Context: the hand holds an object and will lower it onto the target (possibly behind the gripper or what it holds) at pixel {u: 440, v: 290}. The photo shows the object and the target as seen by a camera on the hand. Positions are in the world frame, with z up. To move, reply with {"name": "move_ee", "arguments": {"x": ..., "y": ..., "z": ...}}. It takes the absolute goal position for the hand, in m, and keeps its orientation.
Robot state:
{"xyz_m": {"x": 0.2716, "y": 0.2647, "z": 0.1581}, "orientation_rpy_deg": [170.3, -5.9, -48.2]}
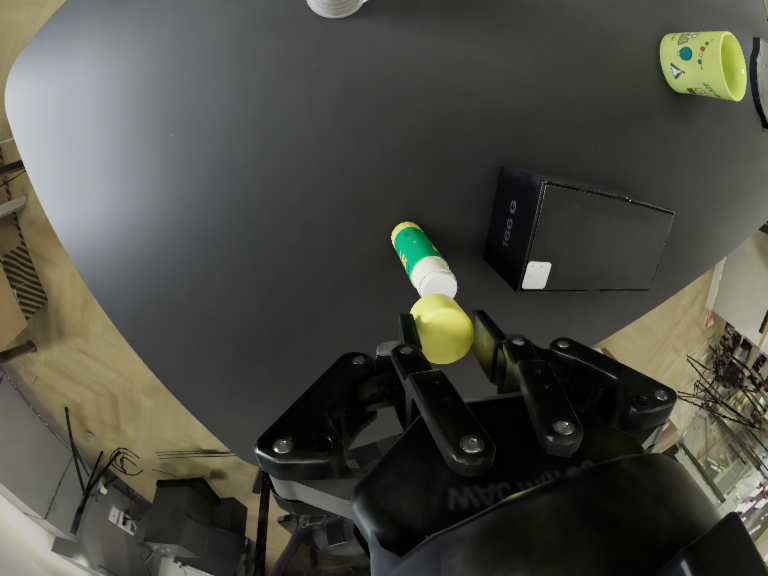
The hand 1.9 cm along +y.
{"name": "move_ee", "arguments": {"x": 0.2716, "y": 0.2837, "z": 0.1581}}

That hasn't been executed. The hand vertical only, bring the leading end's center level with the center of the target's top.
{"name": "move_ee", "arguments": {"x": 0.2716, "y": 0.2647, "z": 0.1259}}
